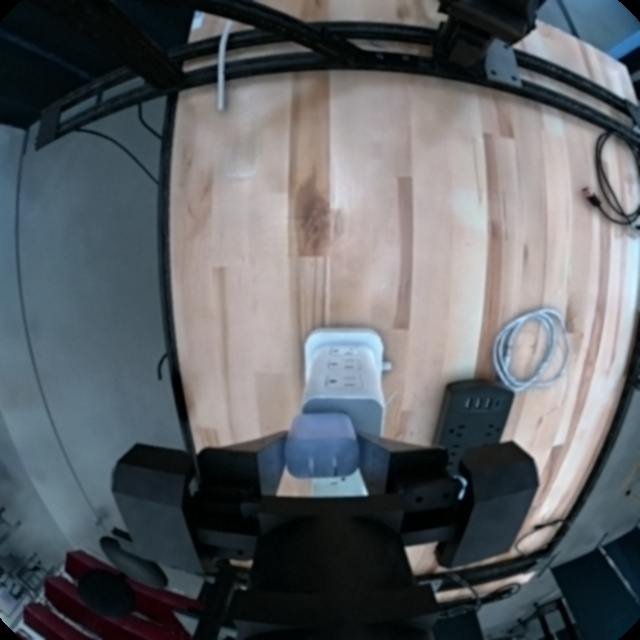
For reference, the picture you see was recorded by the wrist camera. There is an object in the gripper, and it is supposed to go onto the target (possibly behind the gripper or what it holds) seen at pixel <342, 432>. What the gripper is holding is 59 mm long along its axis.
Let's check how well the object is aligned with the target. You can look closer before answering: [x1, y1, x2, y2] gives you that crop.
[220, 330, 430, 540]
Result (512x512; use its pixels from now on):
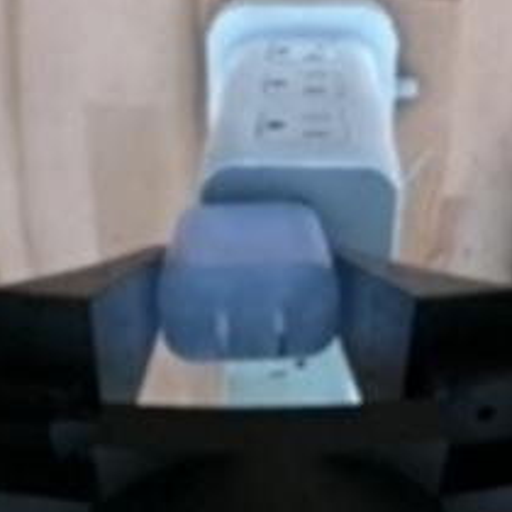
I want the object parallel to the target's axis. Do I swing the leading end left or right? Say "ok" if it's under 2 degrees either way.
right
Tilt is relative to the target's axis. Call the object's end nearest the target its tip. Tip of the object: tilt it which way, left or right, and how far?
4.9° to the right
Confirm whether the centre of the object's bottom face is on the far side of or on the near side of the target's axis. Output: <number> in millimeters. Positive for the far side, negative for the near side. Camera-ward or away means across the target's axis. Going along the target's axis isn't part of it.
-5
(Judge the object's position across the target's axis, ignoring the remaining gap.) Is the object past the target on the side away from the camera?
No
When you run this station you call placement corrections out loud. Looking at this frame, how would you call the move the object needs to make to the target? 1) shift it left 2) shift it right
2
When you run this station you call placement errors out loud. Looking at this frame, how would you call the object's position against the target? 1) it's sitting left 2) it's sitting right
1
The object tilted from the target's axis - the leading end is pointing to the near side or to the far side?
far side
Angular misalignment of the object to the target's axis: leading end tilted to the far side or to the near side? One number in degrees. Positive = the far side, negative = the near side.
11.3
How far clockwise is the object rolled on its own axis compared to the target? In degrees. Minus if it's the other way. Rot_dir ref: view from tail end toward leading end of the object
-2.2
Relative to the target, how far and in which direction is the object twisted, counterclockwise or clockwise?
It's twisted 2.2° counterclockwise.
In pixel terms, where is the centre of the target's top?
[297, 249]
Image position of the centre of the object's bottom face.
[246, 246]
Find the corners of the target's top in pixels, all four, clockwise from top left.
[194, 159], [405, 162], [389, 325], [201, 321]
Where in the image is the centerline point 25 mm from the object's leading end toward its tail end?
[248, 282]
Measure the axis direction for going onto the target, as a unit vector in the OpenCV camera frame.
[0.08, -0.22, 0.97]
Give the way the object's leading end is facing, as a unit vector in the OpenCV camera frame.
[-0.02, -0.03, 1.00]
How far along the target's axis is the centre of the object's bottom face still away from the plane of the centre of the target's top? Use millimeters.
7 mm
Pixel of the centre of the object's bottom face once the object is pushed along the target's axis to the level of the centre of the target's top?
[248, 233]
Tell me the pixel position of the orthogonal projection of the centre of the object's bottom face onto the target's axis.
[297, 263]
